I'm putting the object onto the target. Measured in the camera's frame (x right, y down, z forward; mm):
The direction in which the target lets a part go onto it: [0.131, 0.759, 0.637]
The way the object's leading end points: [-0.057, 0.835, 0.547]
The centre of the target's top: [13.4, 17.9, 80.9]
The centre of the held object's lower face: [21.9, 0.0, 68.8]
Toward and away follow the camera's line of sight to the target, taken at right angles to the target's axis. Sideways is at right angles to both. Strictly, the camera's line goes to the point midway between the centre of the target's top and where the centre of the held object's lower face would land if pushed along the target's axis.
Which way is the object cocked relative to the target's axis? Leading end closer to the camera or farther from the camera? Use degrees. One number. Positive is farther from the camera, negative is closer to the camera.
-8.9
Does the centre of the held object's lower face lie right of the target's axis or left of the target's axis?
right
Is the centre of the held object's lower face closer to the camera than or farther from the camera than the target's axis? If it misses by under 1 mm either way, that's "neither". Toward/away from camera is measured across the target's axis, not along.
farther
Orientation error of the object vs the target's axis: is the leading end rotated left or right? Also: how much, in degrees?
9.2° left
